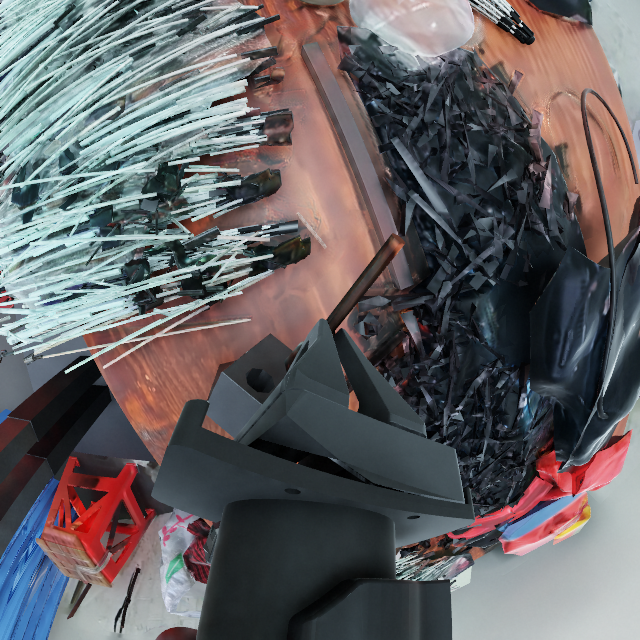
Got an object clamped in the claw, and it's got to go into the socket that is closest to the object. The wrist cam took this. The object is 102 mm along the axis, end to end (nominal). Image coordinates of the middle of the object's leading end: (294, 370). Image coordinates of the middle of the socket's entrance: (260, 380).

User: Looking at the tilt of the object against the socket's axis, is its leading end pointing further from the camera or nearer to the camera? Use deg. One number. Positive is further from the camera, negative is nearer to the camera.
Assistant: 6
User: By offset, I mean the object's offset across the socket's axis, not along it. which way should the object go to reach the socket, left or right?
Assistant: left
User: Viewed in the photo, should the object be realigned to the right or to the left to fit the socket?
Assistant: Left
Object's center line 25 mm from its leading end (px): (313, 346)
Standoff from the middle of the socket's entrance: 19.6 mm
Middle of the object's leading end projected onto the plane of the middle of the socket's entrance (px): (281, 389)
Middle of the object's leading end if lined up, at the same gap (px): (272, 361)
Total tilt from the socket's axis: 6 deg
